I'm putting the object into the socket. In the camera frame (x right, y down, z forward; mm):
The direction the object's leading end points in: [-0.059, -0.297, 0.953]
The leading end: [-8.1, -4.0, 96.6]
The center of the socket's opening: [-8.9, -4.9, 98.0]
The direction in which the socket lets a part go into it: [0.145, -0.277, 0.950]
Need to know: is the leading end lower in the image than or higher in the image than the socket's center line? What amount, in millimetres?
0 mm
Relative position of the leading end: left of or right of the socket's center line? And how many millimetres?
1 mm right
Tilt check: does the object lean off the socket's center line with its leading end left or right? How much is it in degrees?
12 degrees left
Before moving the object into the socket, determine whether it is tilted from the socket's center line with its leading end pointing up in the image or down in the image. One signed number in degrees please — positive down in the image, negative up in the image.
-1
